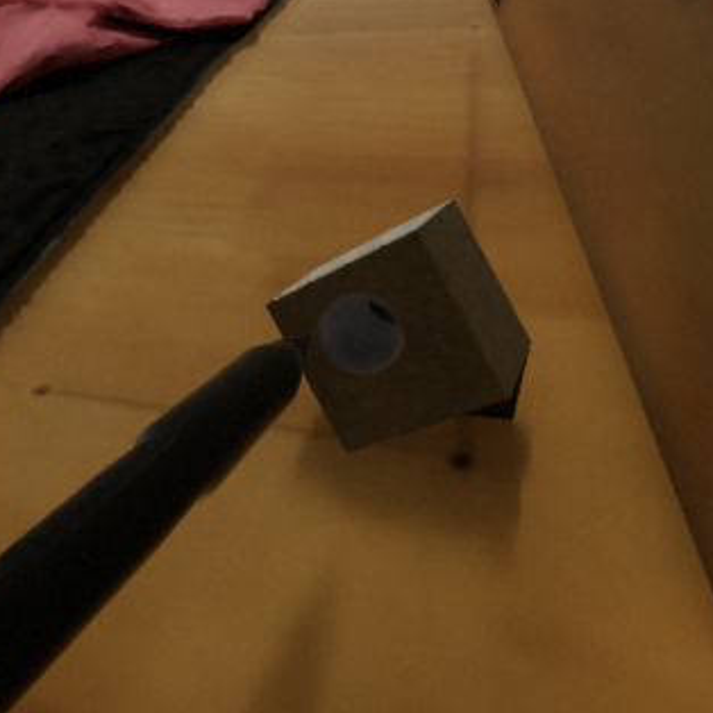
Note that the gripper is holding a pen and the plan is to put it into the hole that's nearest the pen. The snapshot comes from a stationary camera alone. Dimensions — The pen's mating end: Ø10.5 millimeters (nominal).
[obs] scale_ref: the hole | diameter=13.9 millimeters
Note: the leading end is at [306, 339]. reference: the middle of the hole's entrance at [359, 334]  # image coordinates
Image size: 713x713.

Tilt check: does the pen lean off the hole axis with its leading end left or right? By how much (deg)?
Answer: left, 1 degree
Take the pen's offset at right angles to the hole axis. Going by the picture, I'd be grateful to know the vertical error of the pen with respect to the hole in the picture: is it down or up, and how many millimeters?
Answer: Up, 3.9 mm
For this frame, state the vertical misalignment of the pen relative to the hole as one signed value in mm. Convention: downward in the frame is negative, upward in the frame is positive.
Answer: +3.9 mm
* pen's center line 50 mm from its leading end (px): [163, 475]
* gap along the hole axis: 18.2 mm
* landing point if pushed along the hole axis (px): [339, 310]
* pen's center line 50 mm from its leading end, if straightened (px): [158, 469]
